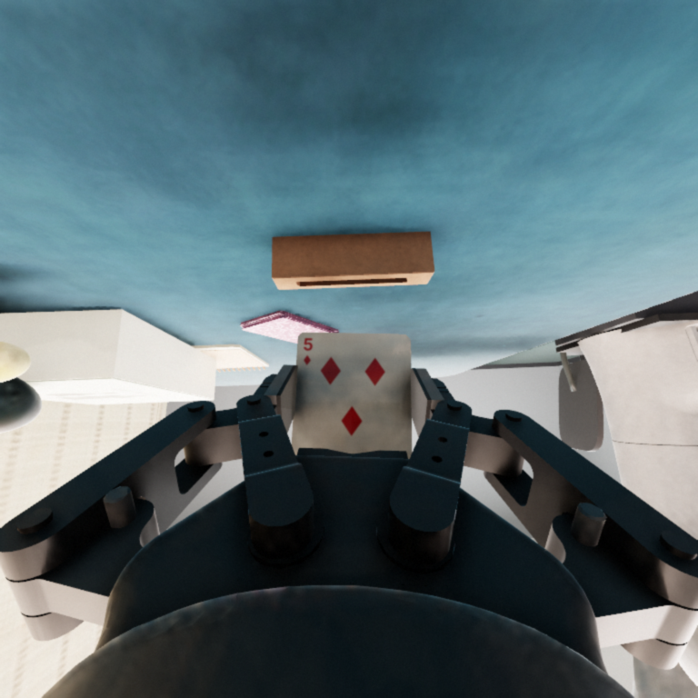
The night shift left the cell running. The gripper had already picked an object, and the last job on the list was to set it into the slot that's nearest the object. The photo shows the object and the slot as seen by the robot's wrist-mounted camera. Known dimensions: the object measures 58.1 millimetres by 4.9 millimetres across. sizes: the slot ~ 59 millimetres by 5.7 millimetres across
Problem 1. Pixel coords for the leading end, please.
[354, 333]
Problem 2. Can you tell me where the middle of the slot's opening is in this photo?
[352, 282]
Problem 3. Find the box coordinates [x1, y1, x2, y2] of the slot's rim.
[295, 278, 406, 286]
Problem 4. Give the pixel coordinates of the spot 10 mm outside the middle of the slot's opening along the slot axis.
[353, 299]
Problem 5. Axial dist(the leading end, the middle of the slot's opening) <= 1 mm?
no
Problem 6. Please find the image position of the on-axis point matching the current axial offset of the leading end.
[354, 332]
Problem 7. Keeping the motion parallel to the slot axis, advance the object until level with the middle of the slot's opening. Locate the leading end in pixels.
[352, 283]
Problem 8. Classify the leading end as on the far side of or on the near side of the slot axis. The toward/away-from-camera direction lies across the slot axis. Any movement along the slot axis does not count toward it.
far side
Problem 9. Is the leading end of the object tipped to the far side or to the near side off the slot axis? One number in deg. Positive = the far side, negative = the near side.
-1
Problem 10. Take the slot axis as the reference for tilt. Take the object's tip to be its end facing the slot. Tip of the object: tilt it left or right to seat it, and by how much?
Left by 4°
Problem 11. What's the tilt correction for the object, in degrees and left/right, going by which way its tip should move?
4° left
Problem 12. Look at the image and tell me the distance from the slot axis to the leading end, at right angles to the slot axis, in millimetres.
2.1 mm
